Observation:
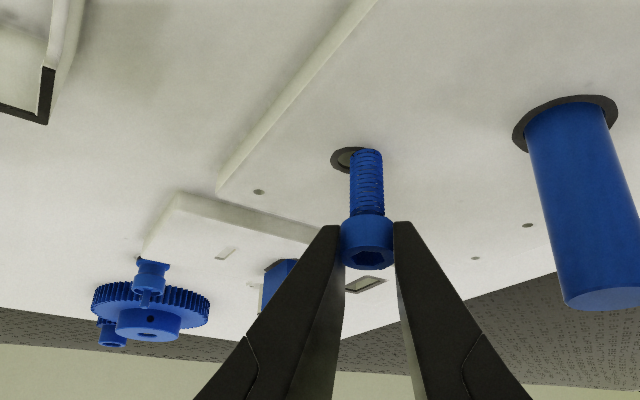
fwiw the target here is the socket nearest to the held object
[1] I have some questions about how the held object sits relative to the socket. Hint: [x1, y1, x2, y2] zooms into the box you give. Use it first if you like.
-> [300, 140, 460, 300]
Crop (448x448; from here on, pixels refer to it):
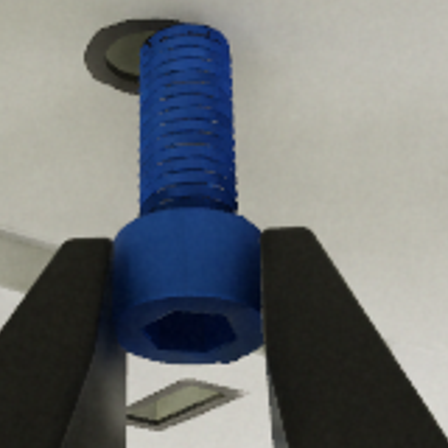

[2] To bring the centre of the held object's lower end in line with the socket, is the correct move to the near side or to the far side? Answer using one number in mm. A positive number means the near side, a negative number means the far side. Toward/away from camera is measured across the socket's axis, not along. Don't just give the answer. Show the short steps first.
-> Leading end at (184, 51), socket at (152, 58)
Gap along the axis ≈ 0.7 mm
Pushed straight in, it lands at (184, 45)
Its miss has a component of 12.3 px to the near side
Scale that way ≈ 6.12 px/mm
Offset = 12.3 / 6.12 = 2.0 mm
=> -2.0

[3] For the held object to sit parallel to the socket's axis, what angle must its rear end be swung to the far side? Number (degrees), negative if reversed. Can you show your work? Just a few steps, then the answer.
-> If it were straight, the held object would be seen about 56° from end-on
It's seen about 52° from end-on
Its rear end leans 56 - 52 = 4° to the near side, so its leading end points to the far side
=> 4
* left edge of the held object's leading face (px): (138, 52)
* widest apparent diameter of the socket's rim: 95 px
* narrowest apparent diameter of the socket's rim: 53 px
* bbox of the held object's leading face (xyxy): [139, 22, 231, 79]
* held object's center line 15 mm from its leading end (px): (187, 191)
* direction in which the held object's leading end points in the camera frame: [0.04, -0.84, 0.54]
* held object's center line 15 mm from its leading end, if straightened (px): (189, 197)
